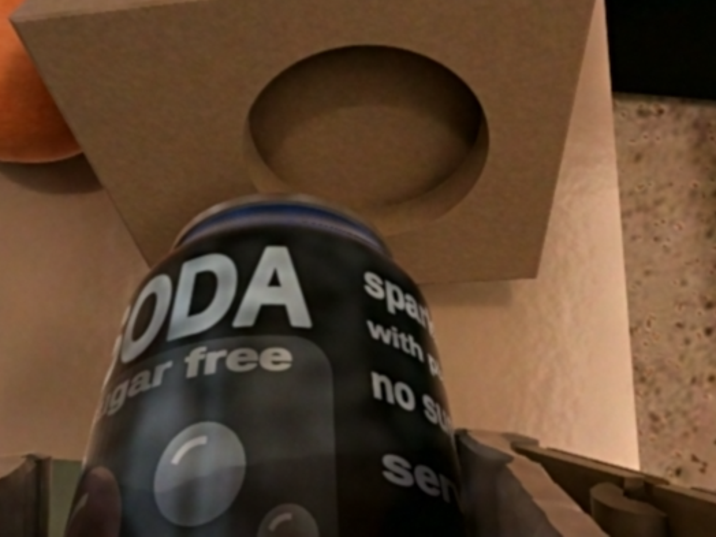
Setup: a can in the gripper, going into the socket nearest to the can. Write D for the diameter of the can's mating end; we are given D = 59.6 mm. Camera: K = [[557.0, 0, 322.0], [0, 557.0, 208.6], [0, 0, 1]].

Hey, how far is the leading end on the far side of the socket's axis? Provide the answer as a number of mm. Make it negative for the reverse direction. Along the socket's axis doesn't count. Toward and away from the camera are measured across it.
19.3

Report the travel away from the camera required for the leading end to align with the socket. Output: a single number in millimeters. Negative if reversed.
-19.3

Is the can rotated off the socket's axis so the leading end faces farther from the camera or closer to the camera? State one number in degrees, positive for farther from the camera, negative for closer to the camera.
3

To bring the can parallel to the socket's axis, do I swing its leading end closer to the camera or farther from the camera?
closer

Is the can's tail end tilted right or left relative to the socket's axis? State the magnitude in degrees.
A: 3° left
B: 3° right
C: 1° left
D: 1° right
B

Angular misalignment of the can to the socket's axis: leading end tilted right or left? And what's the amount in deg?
left, 3°

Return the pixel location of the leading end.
(283, 275)

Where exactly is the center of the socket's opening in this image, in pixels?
(363, 156)

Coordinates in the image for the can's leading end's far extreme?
(284, 339)

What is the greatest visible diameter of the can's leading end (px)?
226 px

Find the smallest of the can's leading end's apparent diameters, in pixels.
150 px

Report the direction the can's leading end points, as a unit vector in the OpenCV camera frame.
[-0.02, -0.68, 0.74]

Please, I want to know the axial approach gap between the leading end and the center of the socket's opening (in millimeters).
23.6 mm

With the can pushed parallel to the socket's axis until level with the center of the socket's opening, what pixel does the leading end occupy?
(291, 206)
